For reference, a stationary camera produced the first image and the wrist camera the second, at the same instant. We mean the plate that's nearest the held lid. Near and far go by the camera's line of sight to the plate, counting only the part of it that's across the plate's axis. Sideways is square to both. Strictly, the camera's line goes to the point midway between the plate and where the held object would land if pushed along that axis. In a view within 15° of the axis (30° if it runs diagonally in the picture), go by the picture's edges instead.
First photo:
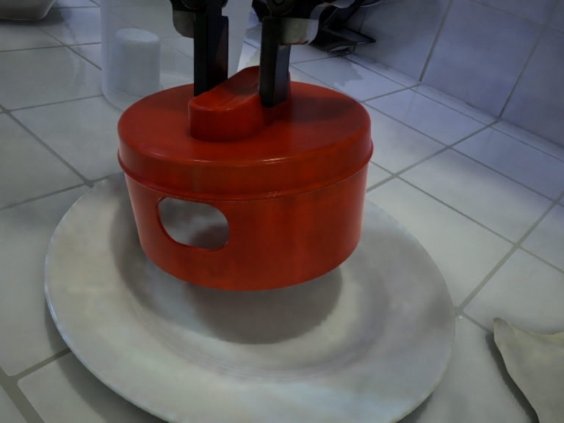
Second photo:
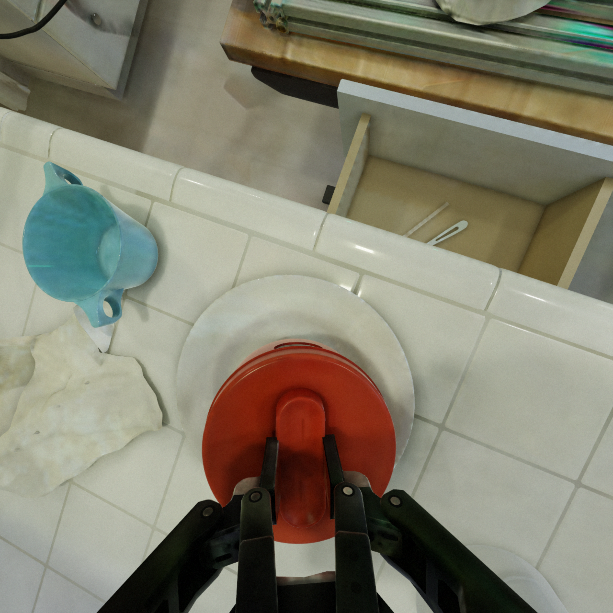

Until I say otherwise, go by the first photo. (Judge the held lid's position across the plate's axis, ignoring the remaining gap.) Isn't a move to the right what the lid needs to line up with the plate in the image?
Yes
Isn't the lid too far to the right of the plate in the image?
No
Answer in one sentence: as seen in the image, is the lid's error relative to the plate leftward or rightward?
Its error is leftward.
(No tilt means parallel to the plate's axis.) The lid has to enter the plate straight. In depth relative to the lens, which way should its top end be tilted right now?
Toward the lens
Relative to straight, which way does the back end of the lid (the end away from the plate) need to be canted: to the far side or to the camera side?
Camera side
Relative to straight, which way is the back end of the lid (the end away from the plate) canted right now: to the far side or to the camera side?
Far side
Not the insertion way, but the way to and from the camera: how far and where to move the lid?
9.2 mm closer to the camera
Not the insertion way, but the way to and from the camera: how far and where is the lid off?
9.2 mm too far from the camera
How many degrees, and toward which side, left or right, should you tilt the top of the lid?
14 degrees, right
